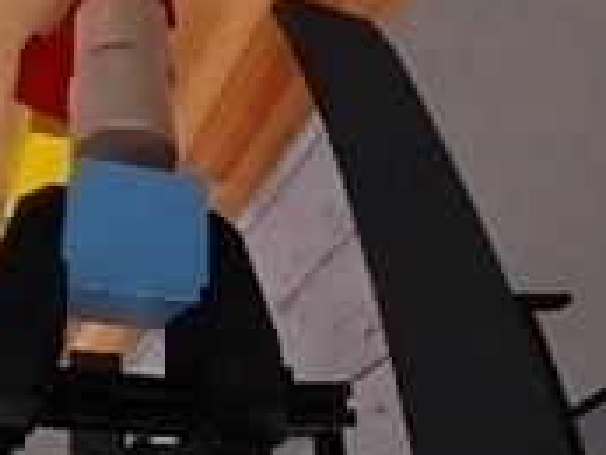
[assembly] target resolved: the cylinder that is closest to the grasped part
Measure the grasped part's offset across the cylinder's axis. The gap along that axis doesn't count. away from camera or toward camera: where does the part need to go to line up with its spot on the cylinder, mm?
away from camera, 5 mm
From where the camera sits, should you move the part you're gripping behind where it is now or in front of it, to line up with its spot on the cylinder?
Behind
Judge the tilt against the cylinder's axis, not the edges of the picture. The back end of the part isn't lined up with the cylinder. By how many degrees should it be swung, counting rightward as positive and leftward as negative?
+7°
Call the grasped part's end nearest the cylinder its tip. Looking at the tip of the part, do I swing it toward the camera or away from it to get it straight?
Away
